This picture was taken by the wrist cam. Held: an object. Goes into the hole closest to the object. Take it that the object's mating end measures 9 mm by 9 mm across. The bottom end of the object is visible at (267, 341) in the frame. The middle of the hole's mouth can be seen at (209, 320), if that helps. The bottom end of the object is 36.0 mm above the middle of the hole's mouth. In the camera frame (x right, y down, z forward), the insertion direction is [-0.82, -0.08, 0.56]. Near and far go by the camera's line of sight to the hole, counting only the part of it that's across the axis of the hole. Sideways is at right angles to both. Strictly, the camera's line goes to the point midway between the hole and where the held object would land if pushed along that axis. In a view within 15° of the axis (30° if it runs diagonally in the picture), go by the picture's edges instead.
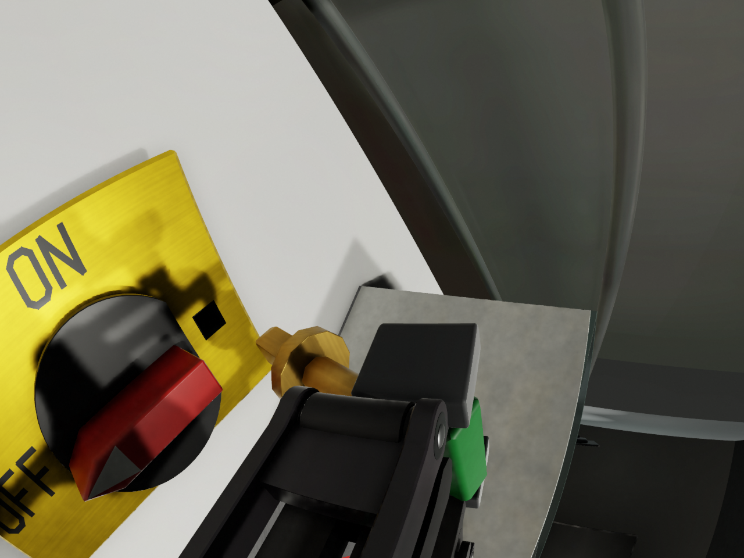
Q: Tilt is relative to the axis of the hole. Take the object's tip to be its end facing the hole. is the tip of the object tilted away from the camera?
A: yes

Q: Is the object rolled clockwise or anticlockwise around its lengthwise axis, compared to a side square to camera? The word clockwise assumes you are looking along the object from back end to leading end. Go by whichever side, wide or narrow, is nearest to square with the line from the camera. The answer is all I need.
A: clockwise

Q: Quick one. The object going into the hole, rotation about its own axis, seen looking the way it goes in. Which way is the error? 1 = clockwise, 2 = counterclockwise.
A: 2

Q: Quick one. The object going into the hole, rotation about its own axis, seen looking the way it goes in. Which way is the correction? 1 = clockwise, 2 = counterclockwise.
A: 1

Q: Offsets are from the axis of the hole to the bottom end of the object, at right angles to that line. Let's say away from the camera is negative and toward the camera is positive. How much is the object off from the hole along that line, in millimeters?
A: -1.9 mm

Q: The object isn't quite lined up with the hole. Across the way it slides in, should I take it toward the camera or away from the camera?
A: toward

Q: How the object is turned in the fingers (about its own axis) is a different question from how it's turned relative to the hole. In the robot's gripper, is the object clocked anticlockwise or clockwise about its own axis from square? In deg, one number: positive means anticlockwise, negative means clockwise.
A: 1

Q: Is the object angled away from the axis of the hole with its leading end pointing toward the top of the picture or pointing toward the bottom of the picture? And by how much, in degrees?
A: 10 deg up

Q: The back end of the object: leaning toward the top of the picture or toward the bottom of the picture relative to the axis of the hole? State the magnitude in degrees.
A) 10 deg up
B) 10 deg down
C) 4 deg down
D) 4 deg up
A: B

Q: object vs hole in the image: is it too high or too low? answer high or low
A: low

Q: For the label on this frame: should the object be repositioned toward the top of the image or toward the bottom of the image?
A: Top

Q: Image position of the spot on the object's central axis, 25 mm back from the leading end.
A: (313, 371)

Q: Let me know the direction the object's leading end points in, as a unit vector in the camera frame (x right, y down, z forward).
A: [-0.72, -0.20, 0.67]

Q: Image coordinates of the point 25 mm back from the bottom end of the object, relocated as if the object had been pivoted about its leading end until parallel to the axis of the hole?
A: (323, 358)

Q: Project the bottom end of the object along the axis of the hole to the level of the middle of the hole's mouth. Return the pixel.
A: (212, 323)

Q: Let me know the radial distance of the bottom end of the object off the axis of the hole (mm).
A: 2.0
